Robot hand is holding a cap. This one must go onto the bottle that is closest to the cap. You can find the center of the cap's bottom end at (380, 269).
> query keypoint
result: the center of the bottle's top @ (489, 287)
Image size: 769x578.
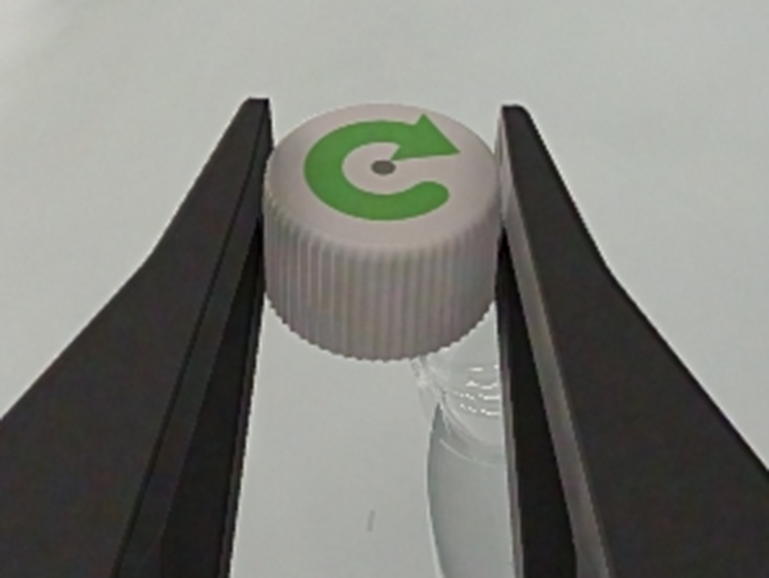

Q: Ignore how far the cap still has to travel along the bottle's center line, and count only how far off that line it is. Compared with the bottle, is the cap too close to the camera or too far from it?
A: Too close
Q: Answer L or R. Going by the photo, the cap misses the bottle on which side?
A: L
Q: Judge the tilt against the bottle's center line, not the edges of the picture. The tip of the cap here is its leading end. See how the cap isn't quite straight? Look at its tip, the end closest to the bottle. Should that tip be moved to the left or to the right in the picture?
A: Right
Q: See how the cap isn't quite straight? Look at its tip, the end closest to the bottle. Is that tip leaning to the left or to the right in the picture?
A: Left
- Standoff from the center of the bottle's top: 13.3 mm
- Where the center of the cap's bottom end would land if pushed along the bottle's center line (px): (413, 334)
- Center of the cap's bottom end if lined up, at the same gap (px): (460, 222)
